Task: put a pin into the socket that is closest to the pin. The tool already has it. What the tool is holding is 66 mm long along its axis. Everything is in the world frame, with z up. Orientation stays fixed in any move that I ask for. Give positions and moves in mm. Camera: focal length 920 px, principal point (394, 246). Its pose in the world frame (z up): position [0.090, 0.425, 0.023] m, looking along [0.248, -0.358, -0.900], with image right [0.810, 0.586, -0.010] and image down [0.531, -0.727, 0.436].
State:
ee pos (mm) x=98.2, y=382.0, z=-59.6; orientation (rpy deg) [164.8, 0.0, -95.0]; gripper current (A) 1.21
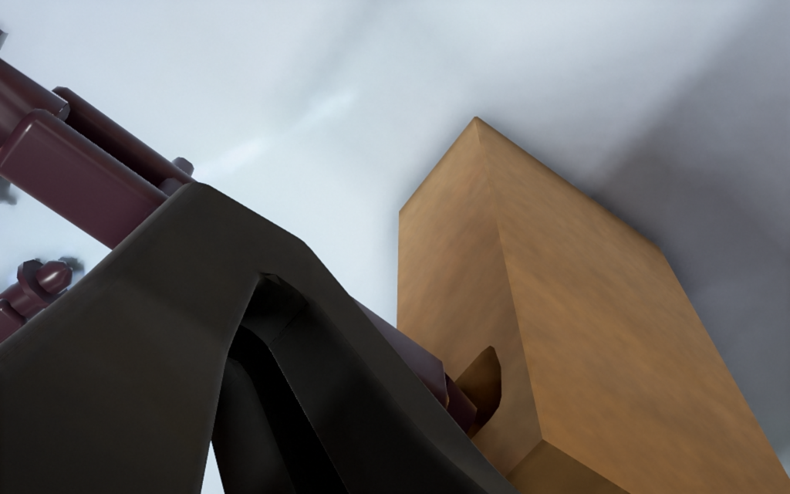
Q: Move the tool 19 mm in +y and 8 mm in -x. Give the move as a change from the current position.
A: x=-8.0, y=19.0, z=0.0
